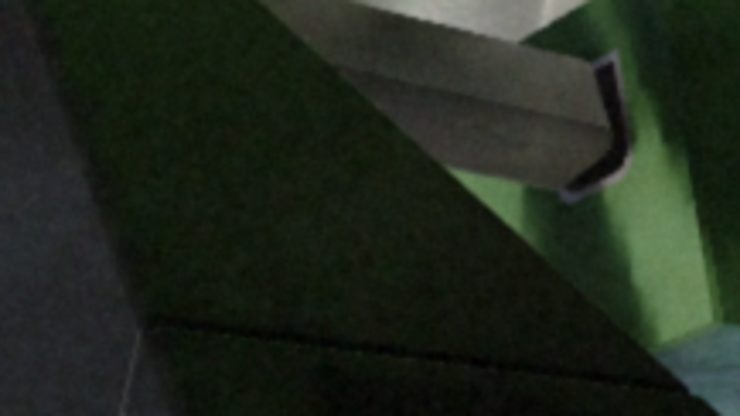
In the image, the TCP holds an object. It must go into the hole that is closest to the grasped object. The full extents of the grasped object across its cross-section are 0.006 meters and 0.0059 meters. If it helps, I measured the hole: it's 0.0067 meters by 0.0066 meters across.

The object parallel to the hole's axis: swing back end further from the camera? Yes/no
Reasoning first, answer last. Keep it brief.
Leading end at (580, 132)
10 mm back along its center line: (450, 102)
If it were straight, that would be at (439, 121)
The difference has a component of 8.3 px nearer to the camera
At about 9.99 px/mm, that's 8.3 / 9.99 = 0.8 mm
Its back end leans asin(0.8 / 10) = 5° that way, so its leading end points further from the camera
=> yes
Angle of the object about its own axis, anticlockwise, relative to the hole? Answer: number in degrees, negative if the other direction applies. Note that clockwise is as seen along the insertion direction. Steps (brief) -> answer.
Across its leading end, its midline runs from (567, 90) to (592, 174)
Matched to the hole, that would run from (575, 85) to (584, 179)
So it's rolled about 14° anticlockwise
=> 14
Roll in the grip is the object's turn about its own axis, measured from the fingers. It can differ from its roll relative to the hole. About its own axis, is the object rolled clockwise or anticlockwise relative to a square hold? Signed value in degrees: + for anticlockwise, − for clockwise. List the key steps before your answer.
Across its leading end, its midline runs from (567, 90) to (592, 174)
Square in the fingers, that would run from (564, 93) to (595, 171)
So it's rolled about 6° clockwise
=> -6
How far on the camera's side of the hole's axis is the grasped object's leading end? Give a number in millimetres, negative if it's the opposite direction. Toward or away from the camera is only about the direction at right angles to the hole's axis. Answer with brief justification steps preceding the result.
Leading end at (580, 132), hole at (587, 130)
Gap along the axis ≈ 1.9 mm
Pushed straight in, it lands at (605, 134)
Its miss has a component of 18.0 px nearer to the camera
Scale that way ≈ 10.17 px/mm
Offset = 18.0 / 10.17 = 1.8 mm
=> 1.8
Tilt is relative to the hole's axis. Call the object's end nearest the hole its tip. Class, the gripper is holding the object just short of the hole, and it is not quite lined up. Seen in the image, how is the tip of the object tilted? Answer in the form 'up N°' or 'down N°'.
down 6°
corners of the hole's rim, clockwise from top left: (547, 96), (613, 60), (630, 165), (563, 199)
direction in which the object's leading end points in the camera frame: [0.68, 0.16, 0.71]
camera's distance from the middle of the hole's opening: 15.3 cm
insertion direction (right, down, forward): [0.75, 0.06, 0.66]
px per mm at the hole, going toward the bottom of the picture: 16.6
